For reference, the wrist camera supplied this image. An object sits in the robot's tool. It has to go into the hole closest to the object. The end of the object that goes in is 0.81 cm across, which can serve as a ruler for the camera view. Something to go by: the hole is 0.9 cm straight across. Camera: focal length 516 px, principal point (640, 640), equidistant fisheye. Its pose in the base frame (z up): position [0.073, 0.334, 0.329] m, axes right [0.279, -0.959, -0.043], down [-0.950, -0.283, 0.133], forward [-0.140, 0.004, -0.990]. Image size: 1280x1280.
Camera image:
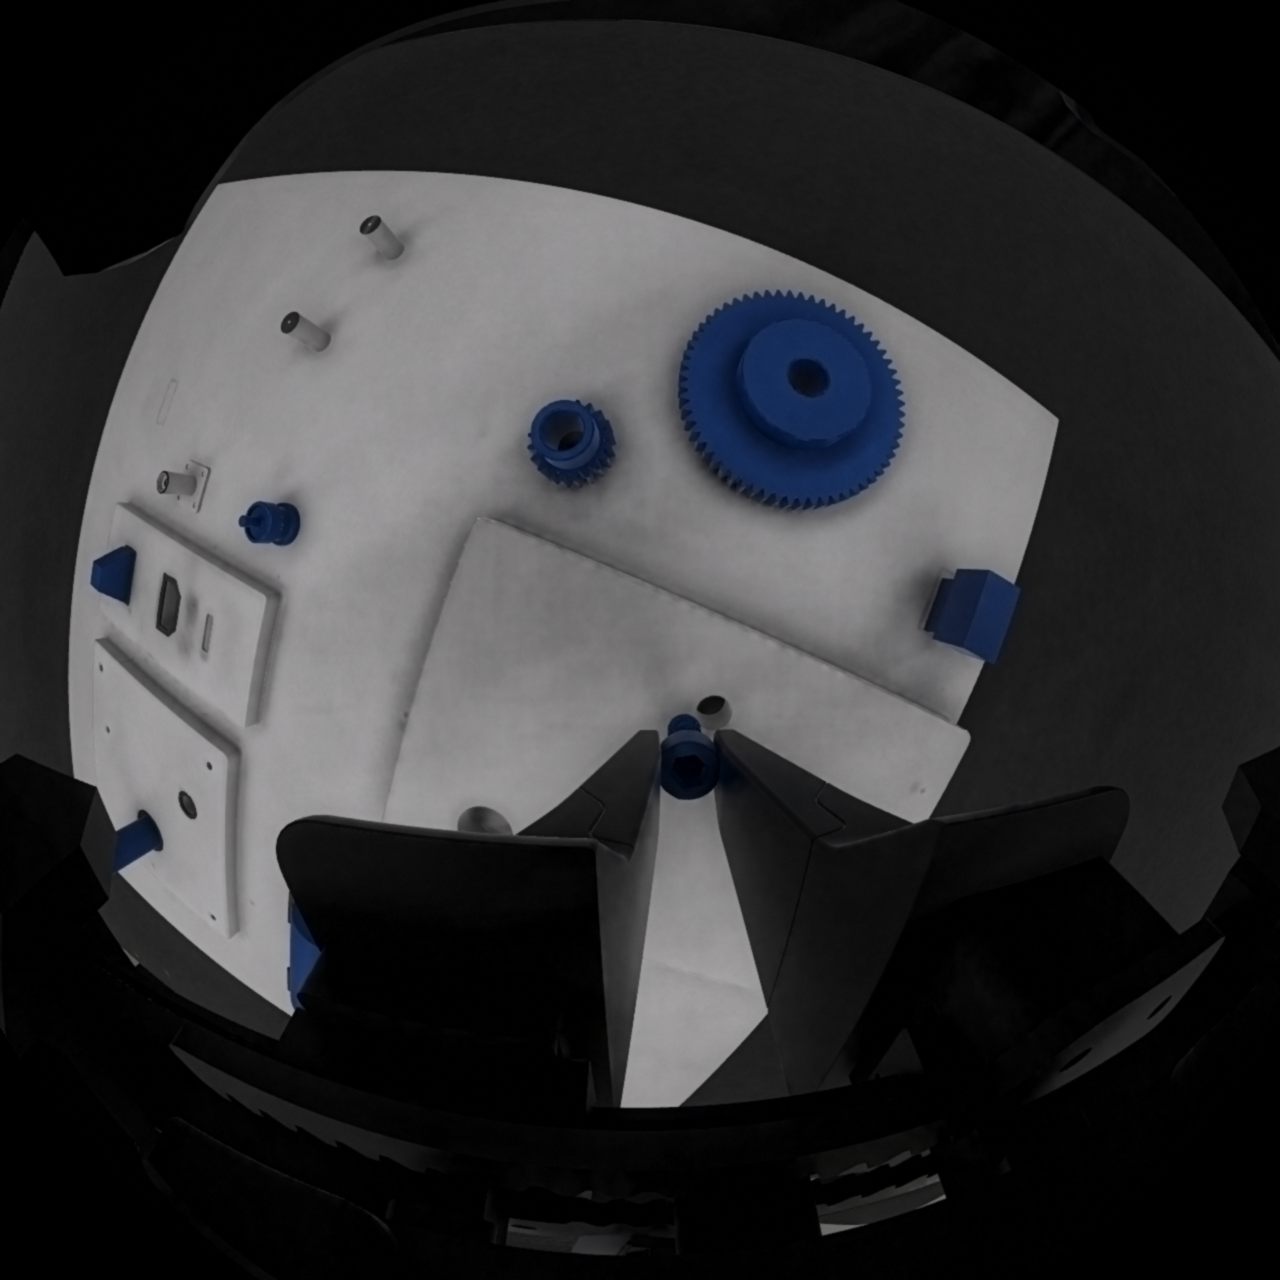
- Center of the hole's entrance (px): (713, 713)
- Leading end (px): (683, 729)
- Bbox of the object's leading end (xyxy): [667, 713, 700, 744]
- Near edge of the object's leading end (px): (680, 713)
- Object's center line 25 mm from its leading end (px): (688, 766)
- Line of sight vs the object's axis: 17.7°
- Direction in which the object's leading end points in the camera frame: [0.04, -0.13, 0.99]
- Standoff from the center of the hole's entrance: 3 mm
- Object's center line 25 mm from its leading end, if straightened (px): (688, 766)
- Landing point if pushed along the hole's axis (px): (683, 725)
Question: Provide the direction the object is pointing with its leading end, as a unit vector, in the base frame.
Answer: [0.00, 0.00, -1.00]
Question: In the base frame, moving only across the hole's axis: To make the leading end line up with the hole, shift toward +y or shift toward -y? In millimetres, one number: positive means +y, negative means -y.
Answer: -6
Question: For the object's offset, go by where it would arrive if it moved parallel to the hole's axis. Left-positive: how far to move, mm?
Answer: -8 mm
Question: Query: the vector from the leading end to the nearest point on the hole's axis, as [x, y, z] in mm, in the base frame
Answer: [5.3, -6.4, 0.0]
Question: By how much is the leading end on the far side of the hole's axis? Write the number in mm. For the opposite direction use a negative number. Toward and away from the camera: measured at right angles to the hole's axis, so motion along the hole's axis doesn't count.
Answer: 1
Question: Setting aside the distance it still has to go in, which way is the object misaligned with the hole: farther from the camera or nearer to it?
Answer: Farther
